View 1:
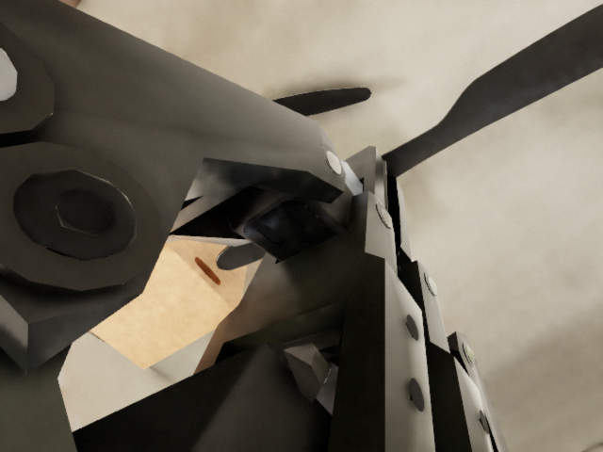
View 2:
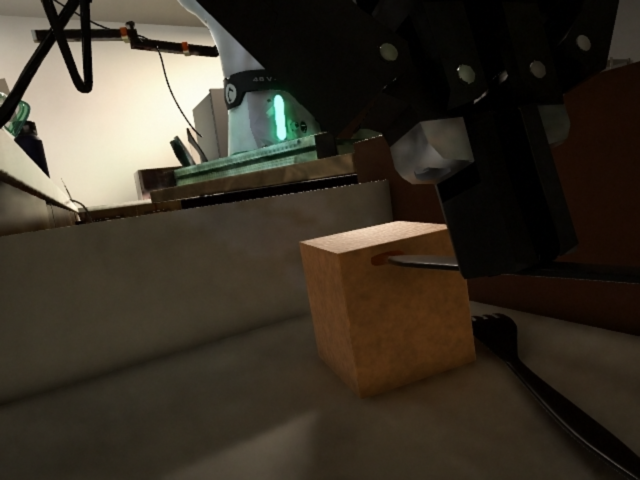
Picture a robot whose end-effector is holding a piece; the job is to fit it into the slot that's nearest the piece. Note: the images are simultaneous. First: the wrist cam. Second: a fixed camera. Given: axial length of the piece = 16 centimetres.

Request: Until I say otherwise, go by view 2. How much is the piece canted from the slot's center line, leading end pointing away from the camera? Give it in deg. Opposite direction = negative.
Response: +1

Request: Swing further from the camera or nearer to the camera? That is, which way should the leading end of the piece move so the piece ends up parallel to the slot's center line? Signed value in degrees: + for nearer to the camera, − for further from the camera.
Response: +1

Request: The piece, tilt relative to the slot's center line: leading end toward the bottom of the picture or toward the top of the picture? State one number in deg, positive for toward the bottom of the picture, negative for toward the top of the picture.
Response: +5
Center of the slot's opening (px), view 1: (208, 271)
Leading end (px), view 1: (218, 266)
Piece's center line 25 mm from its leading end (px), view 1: (268, 236)
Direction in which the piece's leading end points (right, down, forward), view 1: [-0.82, 0.48, 0.32]
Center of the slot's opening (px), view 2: (387, 258)
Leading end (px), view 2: (393, 259)
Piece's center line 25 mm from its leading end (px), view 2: (429, 261)
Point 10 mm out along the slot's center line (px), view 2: (400, 261)
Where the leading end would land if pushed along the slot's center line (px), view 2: (387, 258)
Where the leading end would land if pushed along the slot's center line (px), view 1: (208, 272)

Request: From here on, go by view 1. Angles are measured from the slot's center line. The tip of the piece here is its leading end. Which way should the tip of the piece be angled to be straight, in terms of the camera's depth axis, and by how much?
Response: Toward the camera, 5°

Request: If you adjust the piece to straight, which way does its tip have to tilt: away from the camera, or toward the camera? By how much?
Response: Toward the camera, 5 degrees

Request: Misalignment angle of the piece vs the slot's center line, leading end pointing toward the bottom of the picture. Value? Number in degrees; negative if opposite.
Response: -1
